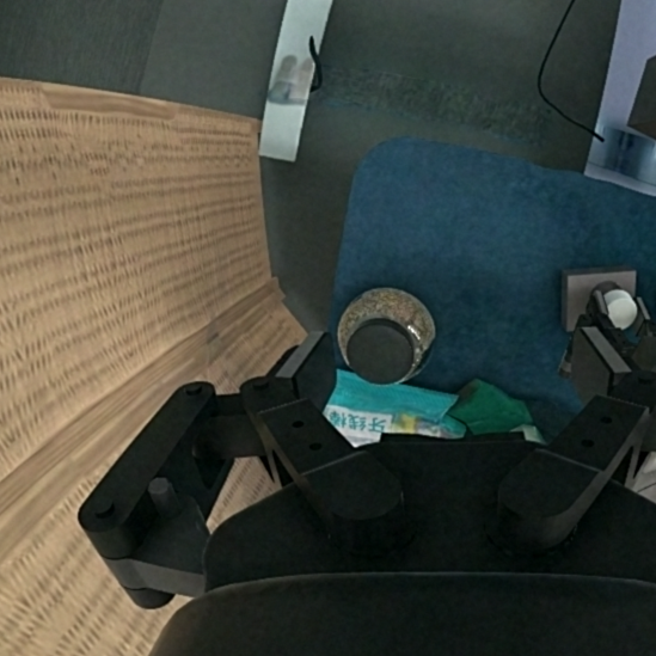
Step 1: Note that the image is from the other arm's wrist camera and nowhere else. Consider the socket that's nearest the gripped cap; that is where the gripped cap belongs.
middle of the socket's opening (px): [606, 299]
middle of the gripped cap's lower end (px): [614, 306]
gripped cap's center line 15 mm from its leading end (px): [618, 314]
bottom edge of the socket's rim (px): [604, 317]
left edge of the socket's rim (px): [588, 299]
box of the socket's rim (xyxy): [588, 280, 623, 317]
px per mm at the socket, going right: 0.9
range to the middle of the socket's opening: 44.5 cm
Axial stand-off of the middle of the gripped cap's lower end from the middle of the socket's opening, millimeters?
Can't tell exactly from this far: about 0 to 31 mm. A closer look would settle it.
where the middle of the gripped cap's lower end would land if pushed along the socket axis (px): [608, 300]
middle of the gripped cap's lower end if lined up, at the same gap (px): [612, 305]
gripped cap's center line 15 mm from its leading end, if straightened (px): [620, 311]
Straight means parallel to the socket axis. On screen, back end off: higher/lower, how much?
Lower, 12°
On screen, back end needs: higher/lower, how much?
Higher, 12°
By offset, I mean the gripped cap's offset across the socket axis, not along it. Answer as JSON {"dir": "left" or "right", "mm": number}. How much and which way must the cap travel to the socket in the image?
{"dir": "left", "mm": 2}
